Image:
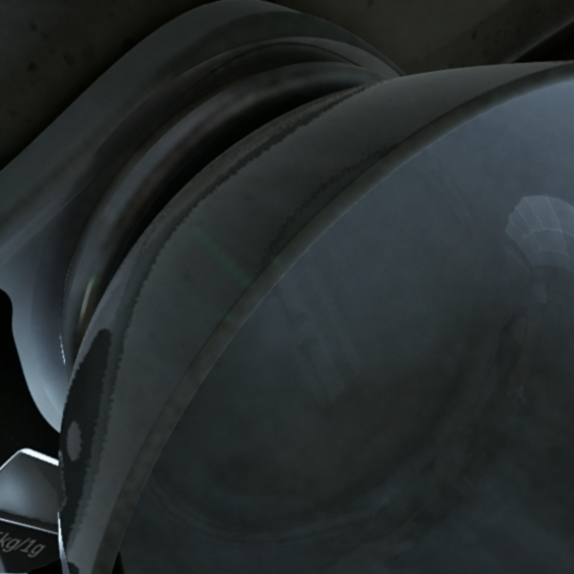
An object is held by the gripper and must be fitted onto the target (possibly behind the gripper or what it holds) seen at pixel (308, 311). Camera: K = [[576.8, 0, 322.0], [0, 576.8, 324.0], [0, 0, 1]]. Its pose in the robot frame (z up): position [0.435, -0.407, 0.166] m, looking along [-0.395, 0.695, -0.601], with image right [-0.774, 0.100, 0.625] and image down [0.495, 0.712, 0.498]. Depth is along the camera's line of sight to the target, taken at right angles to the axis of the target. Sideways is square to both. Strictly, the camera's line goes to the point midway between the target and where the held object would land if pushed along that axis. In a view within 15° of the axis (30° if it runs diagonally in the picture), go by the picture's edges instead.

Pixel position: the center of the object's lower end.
[330, 362]
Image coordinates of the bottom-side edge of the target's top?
[164, 487]
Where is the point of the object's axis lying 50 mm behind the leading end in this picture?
[444, 455]
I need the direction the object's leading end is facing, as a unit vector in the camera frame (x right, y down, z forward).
[-0.54, -0.41, 0.73]
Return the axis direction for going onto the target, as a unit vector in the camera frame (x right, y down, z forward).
[-0.63, -0.50, 0.60]
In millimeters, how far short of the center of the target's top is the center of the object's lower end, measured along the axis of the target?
14.4 mm
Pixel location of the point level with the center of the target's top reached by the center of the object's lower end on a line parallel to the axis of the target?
[302, 338]
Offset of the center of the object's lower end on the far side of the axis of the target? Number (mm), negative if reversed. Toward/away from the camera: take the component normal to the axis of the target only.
6.2
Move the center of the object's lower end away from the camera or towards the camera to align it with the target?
Towards
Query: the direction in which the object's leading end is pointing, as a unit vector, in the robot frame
[-0.07, 0.16, -0.98]
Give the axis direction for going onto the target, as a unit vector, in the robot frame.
[0.00, 0.00, -1.00]
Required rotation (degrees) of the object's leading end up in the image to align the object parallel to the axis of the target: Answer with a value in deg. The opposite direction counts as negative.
0.9
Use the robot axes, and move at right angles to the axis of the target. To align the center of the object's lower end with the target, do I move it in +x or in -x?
-x
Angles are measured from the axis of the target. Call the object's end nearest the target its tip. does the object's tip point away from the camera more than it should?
yes
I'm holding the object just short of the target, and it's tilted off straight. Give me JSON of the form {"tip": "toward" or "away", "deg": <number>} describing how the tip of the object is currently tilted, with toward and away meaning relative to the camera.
{"tip": "away", "deg": 10.2}
